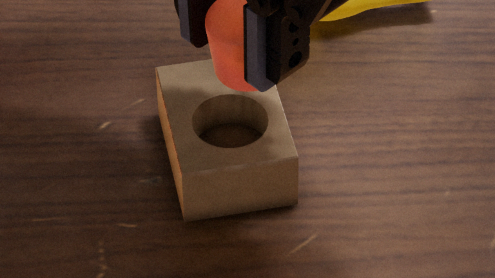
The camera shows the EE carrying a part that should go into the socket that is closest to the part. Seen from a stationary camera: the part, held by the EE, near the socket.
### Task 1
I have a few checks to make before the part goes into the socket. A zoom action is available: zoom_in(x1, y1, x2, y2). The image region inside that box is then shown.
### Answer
zoom_in(140, 0, 360, 220)
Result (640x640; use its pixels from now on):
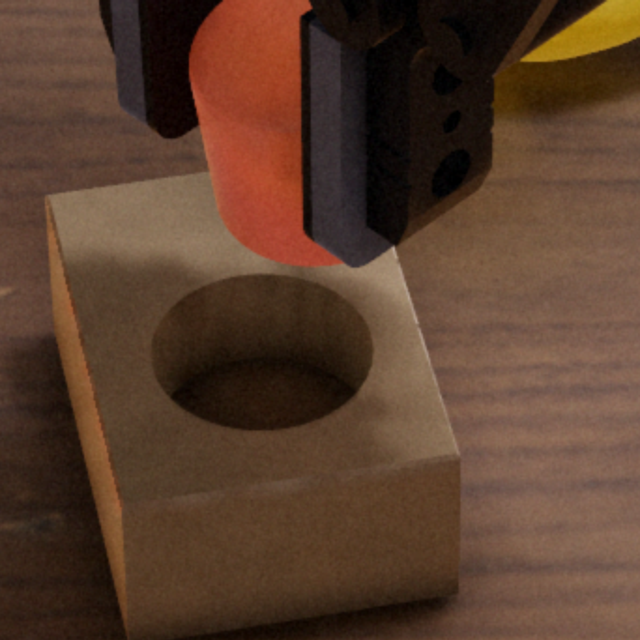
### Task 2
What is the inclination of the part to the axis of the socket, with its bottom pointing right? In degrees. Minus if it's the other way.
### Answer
7
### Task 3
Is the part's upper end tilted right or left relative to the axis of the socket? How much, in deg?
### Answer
left, 7 degrees
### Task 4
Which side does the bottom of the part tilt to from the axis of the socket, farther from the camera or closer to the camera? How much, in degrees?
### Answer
farther, 7 degrees
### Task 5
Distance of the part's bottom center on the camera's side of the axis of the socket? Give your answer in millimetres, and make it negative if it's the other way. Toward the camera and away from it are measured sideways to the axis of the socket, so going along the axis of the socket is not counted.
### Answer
-5.8
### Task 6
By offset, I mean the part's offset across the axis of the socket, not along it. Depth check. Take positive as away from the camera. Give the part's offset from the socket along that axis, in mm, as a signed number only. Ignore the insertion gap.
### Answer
+5.8
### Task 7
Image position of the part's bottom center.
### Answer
(324, 181)
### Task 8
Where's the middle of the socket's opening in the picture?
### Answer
(261, 350)
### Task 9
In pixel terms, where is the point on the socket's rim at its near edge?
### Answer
(262, 430)
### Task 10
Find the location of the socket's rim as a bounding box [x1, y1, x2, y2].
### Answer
[150, 274, 373, 430]
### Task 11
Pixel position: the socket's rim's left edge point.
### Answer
(150, 352)
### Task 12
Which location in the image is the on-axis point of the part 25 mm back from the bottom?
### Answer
(297, 46)
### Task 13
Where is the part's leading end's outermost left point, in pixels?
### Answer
(215, 192)
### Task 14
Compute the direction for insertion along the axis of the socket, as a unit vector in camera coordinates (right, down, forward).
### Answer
[0.01, 0.70, 0.71]
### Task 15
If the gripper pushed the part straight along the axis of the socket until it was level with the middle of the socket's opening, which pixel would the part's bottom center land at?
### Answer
(325, 317)
